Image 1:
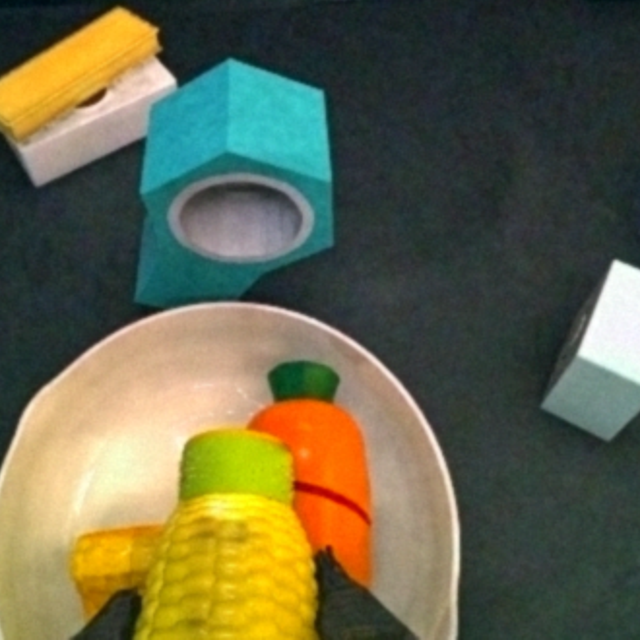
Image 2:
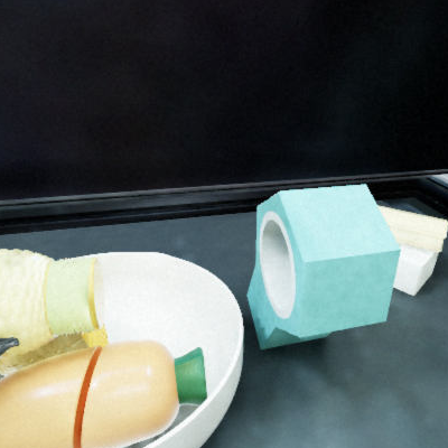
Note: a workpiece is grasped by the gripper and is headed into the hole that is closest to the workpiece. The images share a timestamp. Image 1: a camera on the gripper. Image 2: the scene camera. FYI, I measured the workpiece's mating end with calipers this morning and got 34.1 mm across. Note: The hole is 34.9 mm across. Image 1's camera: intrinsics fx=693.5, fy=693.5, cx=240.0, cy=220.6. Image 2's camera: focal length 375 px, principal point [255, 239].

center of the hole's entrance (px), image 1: [240, 221]
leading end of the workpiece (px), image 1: [237, 449]
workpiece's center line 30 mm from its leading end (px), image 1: [232, 595]
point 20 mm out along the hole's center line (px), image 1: [240, 281]
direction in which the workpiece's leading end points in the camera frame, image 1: [0.03, -0.78, 0.63]
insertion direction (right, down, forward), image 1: [0.01, -0.79, 0.61]
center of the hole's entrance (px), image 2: [275, 264]
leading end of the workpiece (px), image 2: [99, 293]
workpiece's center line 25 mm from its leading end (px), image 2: [18, 301]
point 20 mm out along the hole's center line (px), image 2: [224, 271]
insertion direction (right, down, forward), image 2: [0.96, -0.11, 0.26]
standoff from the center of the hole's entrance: 63.8 mm
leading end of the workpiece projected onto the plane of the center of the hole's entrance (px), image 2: [274, 269]
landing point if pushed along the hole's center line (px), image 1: [239, 227]
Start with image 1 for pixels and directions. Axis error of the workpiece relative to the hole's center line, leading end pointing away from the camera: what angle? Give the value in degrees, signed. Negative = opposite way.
2
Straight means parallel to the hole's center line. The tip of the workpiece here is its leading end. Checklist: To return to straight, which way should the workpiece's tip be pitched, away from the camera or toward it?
The tip should be pitched 2° toward the camera.
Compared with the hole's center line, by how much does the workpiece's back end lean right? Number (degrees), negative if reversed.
-1
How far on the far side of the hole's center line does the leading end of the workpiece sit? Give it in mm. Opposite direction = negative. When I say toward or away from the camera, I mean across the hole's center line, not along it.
2.5
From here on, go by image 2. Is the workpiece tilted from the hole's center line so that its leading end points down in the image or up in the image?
down
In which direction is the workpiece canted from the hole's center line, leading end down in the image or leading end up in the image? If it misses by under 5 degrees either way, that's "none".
none
